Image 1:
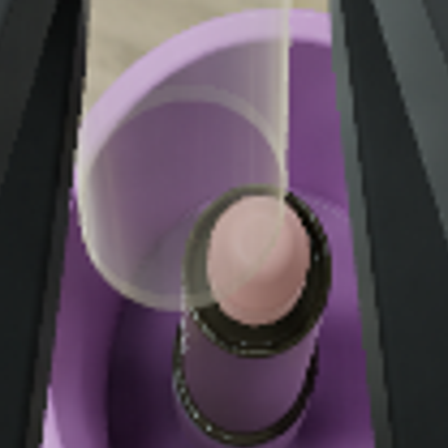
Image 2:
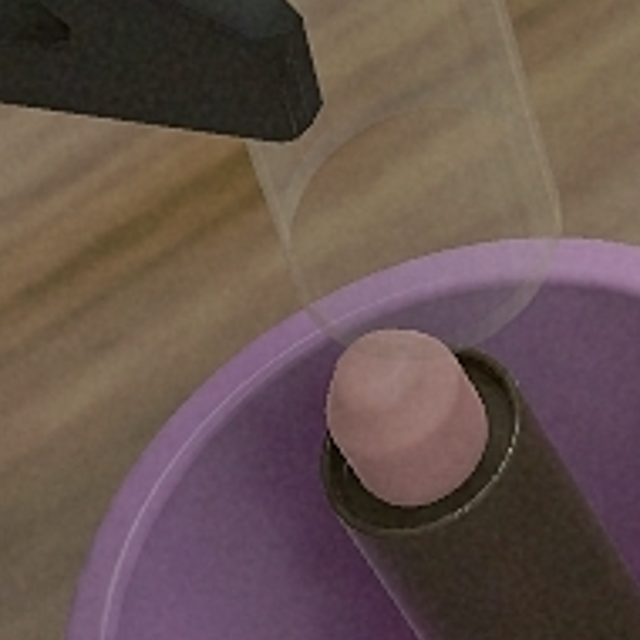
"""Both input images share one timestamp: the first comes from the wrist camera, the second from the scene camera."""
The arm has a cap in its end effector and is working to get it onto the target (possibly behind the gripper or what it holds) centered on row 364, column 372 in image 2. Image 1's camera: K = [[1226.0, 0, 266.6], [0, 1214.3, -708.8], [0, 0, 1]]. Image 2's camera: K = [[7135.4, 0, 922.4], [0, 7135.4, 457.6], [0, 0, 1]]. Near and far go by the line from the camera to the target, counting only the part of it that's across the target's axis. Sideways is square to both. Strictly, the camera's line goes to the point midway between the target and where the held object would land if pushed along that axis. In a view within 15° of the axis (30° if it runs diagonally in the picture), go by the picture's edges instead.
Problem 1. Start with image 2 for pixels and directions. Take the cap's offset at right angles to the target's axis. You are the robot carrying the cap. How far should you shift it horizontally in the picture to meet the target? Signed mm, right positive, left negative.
-8.0 mm
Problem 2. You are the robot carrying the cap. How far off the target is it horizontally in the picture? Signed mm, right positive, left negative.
+8.0 mm
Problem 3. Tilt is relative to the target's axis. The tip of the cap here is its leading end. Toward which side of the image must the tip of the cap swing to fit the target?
Right
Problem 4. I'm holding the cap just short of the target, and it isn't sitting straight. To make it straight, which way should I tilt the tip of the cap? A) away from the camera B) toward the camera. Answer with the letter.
B
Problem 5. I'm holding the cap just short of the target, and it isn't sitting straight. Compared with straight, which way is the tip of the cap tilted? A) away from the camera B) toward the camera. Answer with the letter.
A
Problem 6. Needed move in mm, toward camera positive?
2.0 mm
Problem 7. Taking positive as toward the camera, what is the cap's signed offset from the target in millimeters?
-2.0 mm
